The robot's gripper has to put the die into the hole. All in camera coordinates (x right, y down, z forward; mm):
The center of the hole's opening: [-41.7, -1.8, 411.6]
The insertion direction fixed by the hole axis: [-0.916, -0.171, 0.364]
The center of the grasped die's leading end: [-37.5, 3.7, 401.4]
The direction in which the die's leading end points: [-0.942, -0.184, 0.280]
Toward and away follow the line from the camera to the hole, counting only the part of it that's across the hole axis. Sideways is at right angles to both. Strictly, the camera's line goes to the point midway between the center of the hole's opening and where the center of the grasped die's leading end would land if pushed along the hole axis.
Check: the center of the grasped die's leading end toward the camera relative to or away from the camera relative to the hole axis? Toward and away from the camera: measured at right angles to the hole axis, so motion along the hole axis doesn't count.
toward

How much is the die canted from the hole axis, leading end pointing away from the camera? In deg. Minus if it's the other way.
-5

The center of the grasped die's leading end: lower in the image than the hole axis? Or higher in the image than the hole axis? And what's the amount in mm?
lower, 5 mm

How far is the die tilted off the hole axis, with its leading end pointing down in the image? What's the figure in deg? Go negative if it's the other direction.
0
